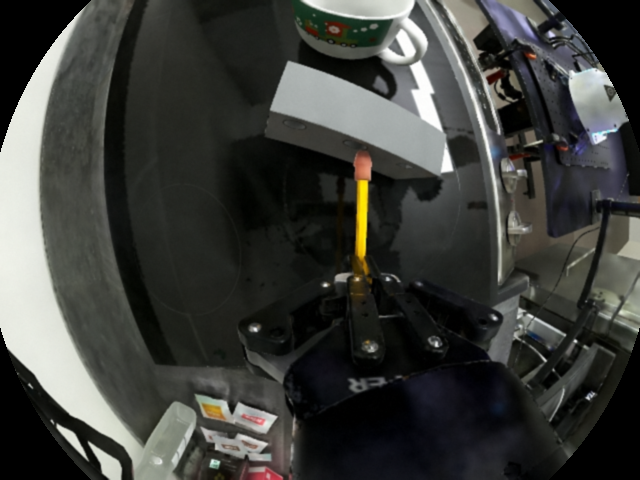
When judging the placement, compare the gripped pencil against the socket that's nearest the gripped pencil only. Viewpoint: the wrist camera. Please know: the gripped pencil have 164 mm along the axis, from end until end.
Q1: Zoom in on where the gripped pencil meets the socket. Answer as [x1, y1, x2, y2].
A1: [310, 130, 410, 230]
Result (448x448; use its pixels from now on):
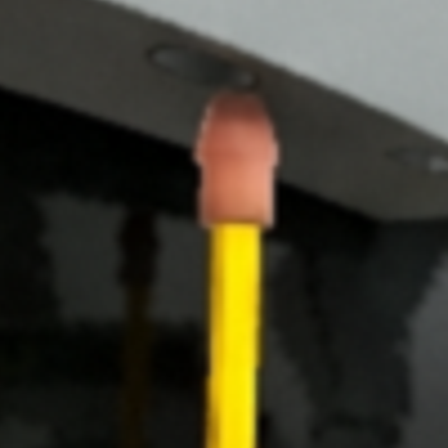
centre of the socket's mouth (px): (203, 68)
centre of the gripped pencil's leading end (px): (236, 95)
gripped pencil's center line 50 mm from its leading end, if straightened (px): (167, 385)
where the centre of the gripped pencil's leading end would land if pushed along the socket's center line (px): (240, 81)
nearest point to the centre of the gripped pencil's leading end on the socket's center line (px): (200, 82)
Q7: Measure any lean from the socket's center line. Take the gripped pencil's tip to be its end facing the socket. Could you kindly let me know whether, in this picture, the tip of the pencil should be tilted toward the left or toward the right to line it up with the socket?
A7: The tip should be tilted toward the right.
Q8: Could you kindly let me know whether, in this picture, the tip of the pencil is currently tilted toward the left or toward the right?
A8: The tip is tilted toward the left.
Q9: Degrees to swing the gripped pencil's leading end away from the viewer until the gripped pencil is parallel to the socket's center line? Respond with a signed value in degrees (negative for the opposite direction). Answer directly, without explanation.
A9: 1
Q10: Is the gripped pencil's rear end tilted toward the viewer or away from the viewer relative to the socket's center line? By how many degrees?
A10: away, 1 degree
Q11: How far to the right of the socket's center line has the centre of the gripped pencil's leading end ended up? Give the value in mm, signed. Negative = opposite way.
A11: 6.4
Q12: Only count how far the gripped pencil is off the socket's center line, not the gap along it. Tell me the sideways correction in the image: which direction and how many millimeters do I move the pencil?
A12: Left, 6.4 mm
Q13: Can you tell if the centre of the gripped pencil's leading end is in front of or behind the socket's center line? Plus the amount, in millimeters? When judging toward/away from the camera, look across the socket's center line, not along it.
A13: Hard to tell from this view: somewhere between 1.0 mm behind and 11.0 mm behind. A closer look or another angle would help.
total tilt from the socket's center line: 13 degrees
